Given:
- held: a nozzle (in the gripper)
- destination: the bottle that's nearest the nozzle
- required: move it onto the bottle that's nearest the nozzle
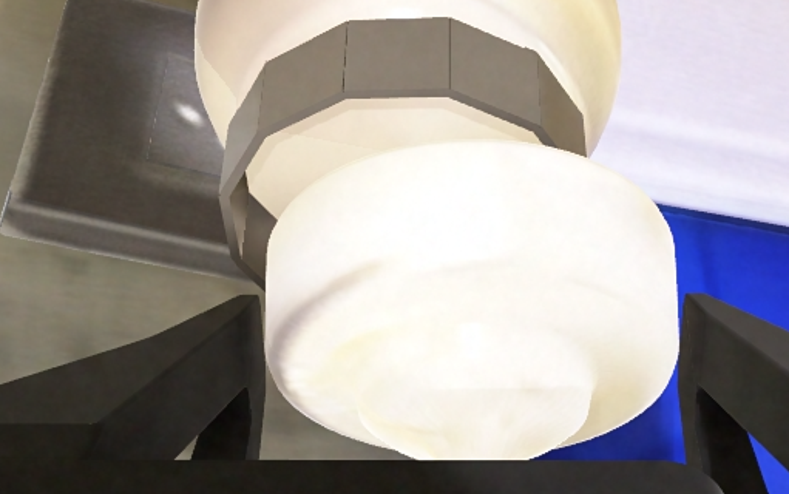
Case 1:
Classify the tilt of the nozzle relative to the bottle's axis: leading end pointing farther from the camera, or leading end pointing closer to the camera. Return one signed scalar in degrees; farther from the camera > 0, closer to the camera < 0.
-11.3

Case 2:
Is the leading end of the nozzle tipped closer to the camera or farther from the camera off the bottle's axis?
closer

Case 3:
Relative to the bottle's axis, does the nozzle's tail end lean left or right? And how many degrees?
0.2 deg right

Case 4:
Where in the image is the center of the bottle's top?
(404, 226)

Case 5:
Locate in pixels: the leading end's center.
(470, 258)

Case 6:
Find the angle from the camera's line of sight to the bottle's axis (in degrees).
47.1

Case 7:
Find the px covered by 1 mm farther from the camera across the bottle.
5.1

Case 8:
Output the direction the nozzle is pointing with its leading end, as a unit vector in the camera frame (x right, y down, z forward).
[0.01, -0.88, 0.48]

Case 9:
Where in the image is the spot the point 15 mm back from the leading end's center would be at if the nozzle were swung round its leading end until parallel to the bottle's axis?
(472, 347)

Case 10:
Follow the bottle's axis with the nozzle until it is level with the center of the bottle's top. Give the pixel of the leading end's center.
(470, 228)
